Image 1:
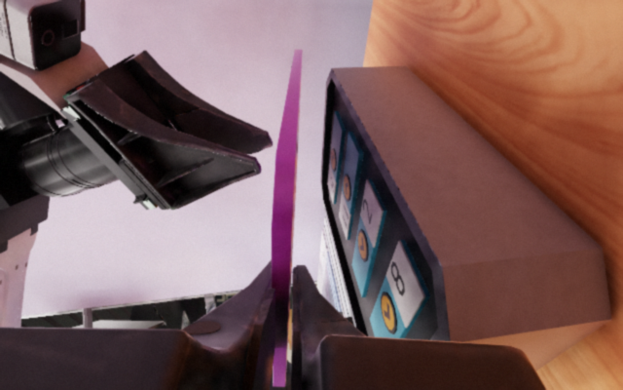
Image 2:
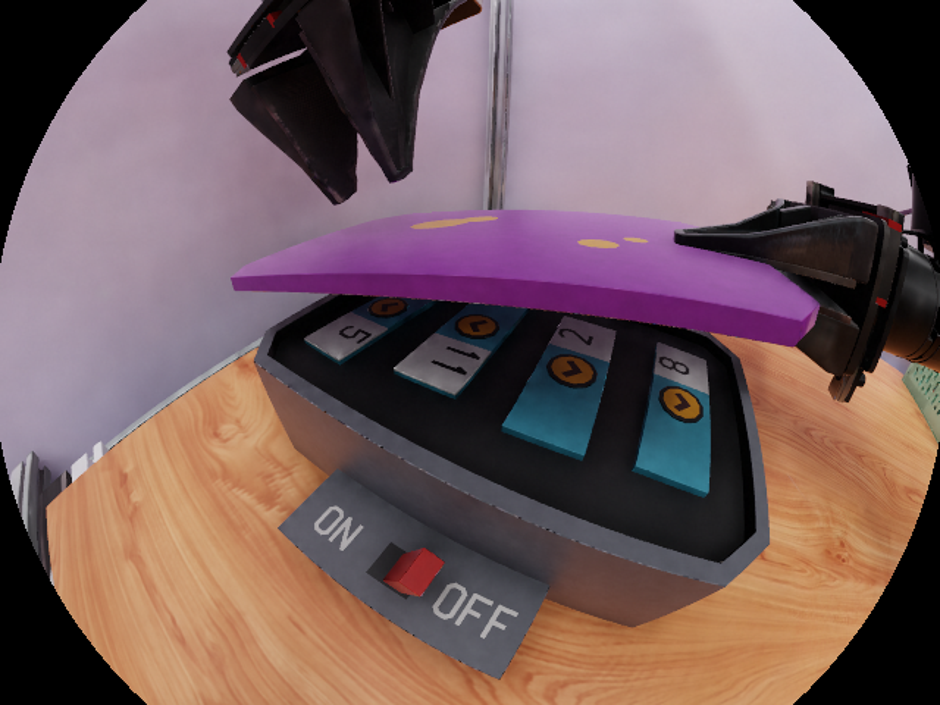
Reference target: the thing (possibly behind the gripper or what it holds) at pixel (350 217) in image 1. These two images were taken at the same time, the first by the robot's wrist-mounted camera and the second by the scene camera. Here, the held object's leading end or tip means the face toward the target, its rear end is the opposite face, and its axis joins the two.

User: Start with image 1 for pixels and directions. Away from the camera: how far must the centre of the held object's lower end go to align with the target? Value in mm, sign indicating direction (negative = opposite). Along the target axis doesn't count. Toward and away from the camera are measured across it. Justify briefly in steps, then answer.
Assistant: Image 1: leading end at (295,183), target at (350,217)
Image 2: leading end at (496,240), target at (520,343)
Let g be the gap along the axis, d the offset away from image 1's camera, and s the offset downward in image 1
s ≈ -24.6 mm
In image 1 it looks 32.4 mm out along the axis: 0.97 g + 0.24 d + 0.02 s = 32.4
In image 2 it looks -14.3 mm across the axis (right is positive): -0.9 d + 0.43 s = -14.3
Solving: g = 32.9 mm, d = 4.1 mm
Final answer: -4.1
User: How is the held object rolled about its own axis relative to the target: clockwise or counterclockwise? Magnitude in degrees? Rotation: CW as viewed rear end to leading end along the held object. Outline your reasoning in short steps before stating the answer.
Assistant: Across its leading end, its midline runs from (292,253) to (300,79)
Matched to the target, that would run from (292,246) to (300,83)
So it's rolled about 7° counterclockwise
Final answer: counterclockwise, 7°
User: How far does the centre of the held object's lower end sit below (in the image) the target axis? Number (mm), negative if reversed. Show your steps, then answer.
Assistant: Leading end at (295,183), target at (350,217)
Gap along the axis ≈ 32.8 mm
Pushed straight on, it lands at (345,179)
Its miss has a component of 37.7 px up in the image
Scale that way ≈ 1.53 px/mm
Offset = 37.7 / 1.53 = 24.6 mm
Final answer: -24.6
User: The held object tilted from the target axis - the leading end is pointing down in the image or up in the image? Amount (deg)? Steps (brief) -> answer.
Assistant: Leading end at (295,183)
10 mm back along its center line: (280,182)
If it were straight, that would be at (280,184)
The difference has a component of 2.0 px up in the image
At about 1.55 px/mm, that's 2.0 / 1.55 = 1.3 mm
Its rear end leans asin(1.3 / 10) = 7° that way, so its leading end points down in the image
Final answer: down, 7°
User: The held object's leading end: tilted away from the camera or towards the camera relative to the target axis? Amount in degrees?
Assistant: towards, 4°
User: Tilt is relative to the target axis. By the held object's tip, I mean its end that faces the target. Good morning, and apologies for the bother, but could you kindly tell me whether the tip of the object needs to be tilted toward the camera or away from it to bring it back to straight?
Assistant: Away
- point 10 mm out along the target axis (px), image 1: (334,218)
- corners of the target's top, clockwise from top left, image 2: (236,348), (416,250), (735,342), (770,596)
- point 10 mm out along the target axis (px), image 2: (523,320)
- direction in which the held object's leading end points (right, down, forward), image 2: [0.07, 0.86, 0.50]
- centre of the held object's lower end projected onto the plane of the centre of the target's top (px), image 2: (491,312)
